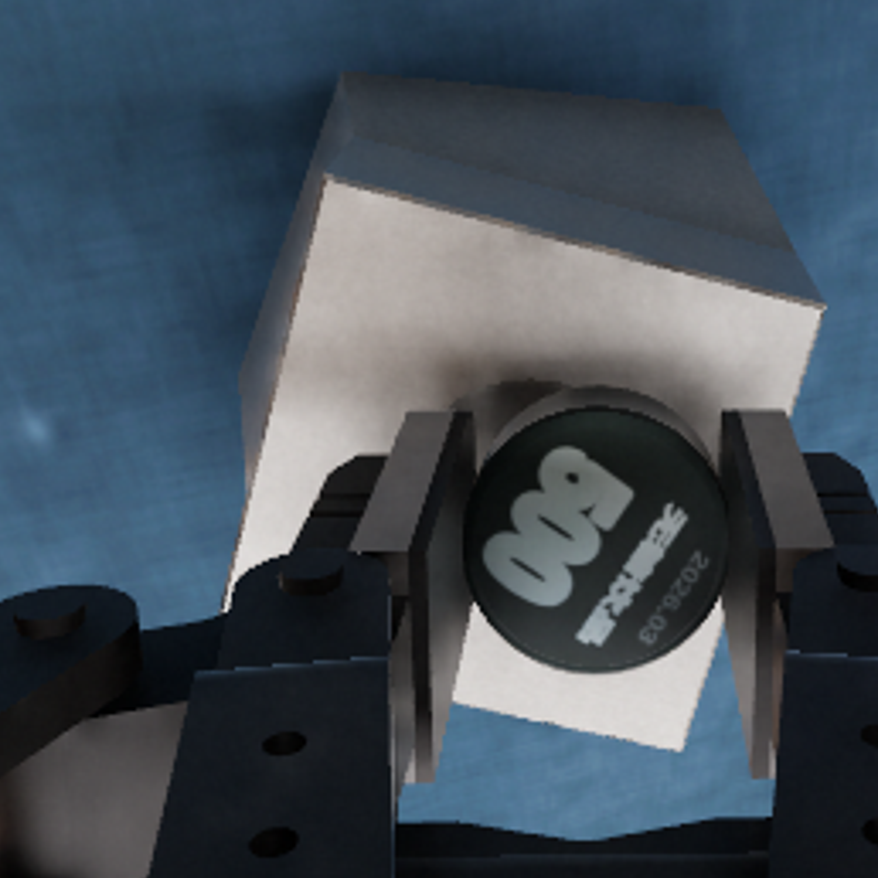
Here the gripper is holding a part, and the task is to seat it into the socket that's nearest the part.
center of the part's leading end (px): [598, 508]
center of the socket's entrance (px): [529, 498]
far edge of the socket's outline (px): [528, 613]
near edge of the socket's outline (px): [530, 379]
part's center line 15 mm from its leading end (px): [597, 542]
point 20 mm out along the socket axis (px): [523, 581]
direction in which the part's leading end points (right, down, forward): [-0.04, -0.05, 1.00]
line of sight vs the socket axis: 24 degrees
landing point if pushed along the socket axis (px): [597, 496]

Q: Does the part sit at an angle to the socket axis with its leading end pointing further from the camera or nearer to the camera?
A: further

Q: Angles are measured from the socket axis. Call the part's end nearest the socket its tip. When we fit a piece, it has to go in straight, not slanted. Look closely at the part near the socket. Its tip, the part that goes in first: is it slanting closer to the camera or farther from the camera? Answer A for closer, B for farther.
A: B

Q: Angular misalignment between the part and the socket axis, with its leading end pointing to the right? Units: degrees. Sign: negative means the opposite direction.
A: 2
